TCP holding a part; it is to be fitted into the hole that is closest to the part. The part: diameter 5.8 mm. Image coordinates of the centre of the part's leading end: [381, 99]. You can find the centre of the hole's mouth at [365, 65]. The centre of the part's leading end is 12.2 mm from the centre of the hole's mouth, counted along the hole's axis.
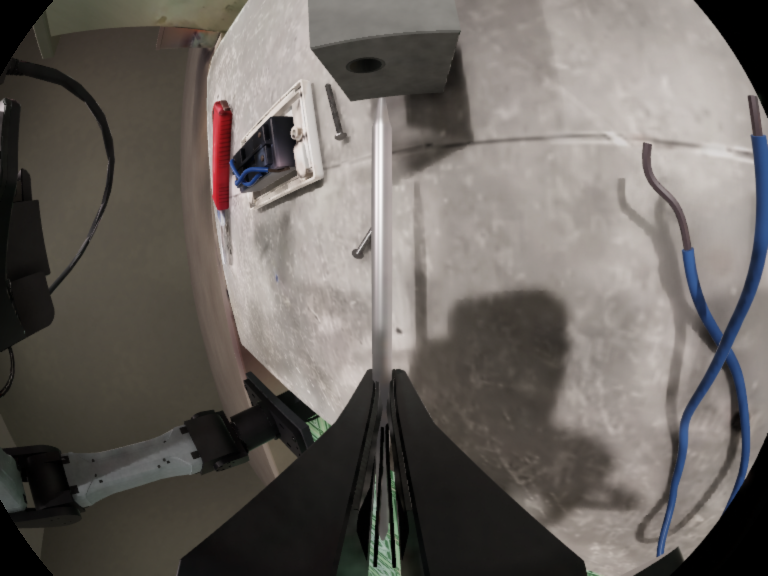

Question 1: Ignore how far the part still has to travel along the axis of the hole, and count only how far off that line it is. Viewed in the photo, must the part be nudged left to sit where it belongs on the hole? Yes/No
Yes
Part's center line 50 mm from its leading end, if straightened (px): [397, 260]
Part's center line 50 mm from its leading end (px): [381, 265]

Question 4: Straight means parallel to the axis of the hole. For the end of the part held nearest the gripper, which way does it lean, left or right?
left

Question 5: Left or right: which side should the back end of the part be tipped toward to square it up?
Right
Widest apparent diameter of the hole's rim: 33 px
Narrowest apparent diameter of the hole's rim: 13 px
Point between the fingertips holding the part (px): [383, 385]
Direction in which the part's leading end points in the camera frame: [0.00, -0.99, -0.13]
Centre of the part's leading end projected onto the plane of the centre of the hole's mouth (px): [377, 64]

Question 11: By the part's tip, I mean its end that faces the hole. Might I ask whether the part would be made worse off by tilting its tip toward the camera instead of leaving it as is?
No

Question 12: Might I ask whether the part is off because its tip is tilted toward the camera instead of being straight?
No
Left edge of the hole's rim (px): [349, 67]
